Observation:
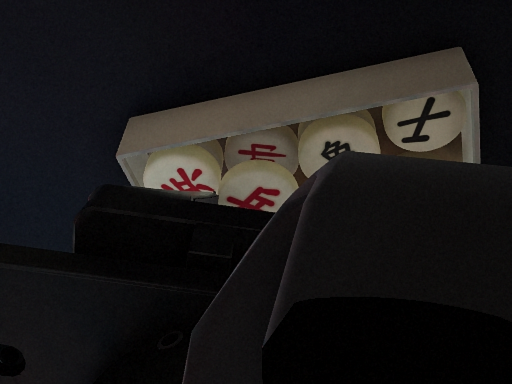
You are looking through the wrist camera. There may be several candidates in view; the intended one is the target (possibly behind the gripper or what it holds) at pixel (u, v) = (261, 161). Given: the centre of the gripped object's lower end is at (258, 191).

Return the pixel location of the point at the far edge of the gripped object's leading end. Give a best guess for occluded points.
(256, 223)
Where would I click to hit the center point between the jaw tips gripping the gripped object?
(255, 217)
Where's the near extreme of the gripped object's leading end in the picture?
(261, 157)
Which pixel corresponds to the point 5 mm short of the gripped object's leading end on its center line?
(258, 200)
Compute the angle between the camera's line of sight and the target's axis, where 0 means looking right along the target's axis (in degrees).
39.2°
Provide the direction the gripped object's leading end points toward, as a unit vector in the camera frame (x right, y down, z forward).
[0.03, -0.57, 0.82]
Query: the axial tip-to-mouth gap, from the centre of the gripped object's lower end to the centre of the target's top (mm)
15 mm
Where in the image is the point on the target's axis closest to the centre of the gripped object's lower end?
(259, 191)
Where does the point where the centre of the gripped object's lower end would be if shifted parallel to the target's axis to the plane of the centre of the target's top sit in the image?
(260, 161)
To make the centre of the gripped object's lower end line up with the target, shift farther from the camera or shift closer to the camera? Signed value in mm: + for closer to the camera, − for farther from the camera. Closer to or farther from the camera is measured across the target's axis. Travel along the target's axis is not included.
0
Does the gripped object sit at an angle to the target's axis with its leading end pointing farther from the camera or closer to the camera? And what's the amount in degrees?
farther, 7.8°
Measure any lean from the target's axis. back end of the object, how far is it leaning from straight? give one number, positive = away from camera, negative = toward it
-7.8°
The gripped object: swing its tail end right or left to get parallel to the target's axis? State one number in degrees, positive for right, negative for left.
-0.6
